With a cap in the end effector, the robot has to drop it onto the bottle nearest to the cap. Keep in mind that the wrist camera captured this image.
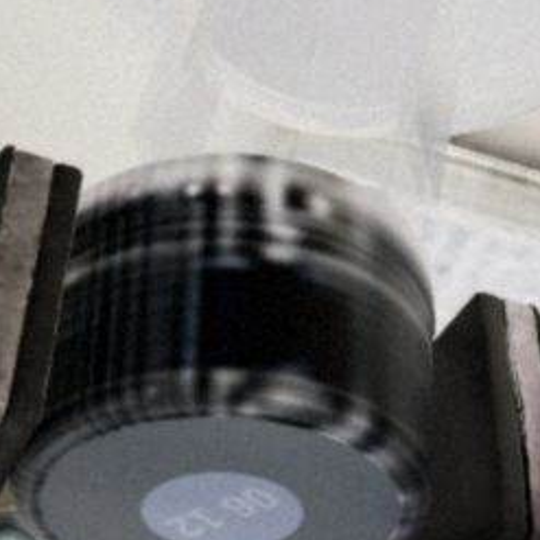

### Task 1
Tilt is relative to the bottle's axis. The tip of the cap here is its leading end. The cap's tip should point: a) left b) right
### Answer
b
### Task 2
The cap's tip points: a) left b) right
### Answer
a
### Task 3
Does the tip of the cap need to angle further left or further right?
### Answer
Further right
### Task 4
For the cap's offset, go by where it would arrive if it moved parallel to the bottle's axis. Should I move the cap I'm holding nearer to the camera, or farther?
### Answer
I should move it nearer.
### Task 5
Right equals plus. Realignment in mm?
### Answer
1.4 mm
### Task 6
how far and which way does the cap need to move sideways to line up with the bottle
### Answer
1.4 mm right
